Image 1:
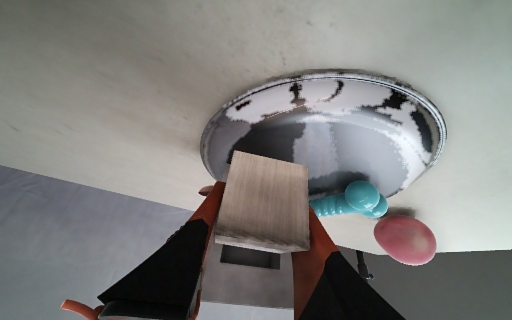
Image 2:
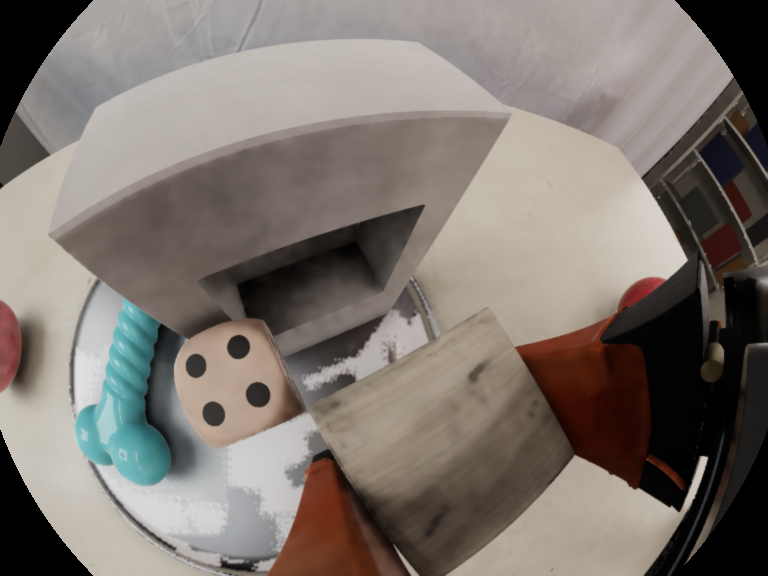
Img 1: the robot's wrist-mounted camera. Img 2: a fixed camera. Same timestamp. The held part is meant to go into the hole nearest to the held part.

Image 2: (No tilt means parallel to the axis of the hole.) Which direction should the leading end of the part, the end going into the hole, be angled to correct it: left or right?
right

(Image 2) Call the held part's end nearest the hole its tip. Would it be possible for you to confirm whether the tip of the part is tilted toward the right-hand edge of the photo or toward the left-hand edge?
It is tilted toward the left-hand edge.

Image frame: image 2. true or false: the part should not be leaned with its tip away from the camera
true

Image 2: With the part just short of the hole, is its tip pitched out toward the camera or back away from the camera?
Back away from the camera

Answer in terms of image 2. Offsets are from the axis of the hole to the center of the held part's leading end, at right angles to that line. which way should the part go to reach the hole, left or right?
left

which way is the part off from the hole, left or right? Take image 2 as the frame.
right

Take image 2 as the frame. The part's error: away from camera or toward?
Away from the camera.

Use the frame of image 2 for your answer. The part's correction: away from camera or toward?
Toward the camera.

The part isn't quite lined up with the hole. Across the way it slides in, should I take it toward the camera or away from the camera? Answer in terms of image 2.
toward
